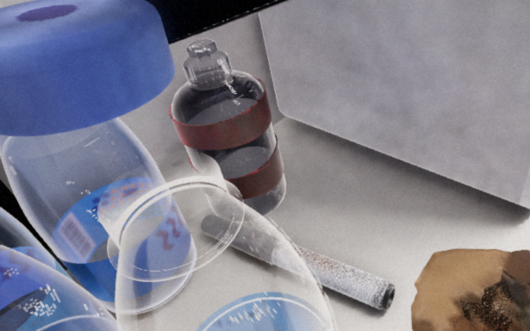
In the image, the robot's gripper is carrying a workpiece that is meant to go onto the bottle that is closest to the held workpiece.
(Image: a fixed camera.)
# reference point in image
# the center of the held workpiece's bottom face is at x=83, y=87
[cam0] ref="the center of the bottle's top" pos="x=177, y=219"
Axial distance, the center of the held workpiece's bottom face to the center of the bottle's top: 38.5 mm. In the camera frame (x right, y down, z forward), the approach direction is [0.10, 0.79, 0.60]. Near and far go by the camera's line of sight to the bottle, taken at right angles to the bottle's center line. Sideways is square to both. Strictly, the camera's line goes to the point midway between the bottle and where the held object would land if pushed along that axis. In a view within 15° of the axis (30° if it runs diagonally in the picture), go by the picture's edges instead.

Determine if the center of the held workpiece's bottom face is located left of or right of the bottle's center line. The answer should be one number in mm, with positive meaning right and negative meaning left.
-3.8

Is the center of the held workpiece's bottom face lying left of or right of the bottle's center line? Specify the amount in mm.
3.8 mm left

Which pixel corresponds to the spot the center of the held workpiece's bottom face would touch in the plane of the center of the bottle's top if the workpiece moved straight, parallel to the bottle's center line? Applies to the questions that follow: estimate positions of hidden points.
x=163, y=229

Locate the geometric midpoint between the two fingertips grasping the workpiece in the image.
x=63, y=59

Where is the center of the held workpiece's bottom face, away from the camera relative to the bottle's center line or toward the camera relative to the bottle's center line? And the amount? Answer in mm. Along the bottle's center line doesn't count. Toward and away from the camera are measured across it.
0.7 mm toward

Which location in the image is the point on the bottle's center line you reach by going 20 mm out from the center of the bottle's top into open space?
x=145, y=156

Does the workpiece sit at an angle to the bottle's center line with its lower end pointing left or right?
left

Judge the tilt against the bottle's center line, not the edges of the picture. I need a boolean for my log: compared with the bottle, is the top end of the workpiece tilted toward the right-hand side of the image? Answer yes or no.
yes

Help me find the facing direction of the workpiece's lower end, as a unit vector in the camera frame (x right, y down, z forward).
[0.03, 0.81, 0.59]

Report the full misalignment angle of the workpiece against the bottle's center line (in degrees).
4
